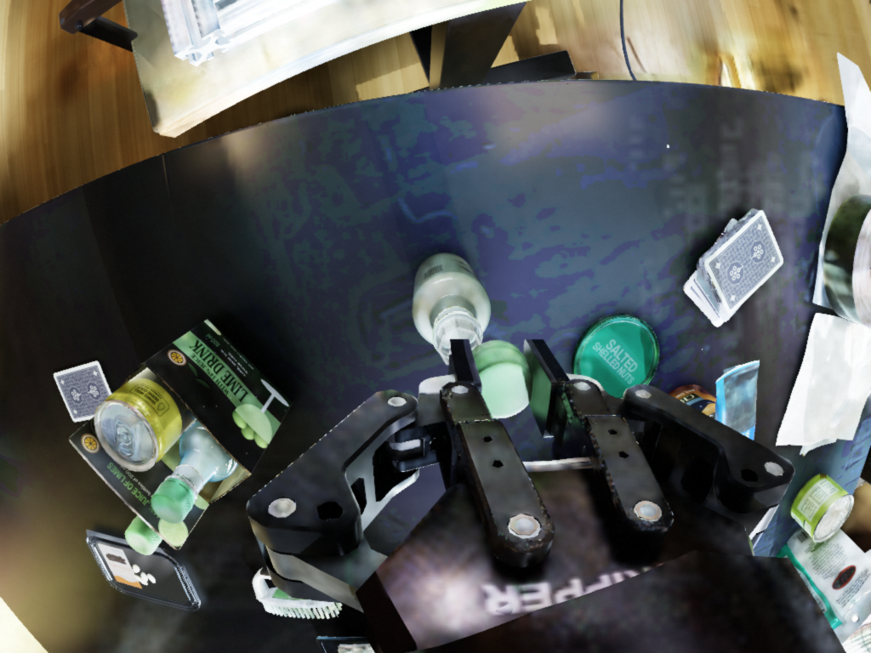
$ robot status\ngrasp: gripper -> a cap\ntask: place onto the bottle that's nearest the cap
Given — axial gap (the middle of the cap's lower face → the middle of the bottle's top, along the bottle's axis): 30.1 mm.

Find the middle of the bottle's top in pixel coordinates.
(460, 348)
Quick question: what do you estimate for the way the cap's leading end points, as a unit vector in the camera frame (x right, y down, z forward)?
[-0.04, -0.37, 0.93]
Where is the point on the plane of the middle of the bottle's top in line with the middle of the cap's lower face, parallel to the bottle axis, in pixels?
(484, 343)
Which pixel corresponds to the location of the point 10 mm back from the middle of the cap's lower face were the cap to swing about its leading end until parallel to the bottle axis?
(498, 378)
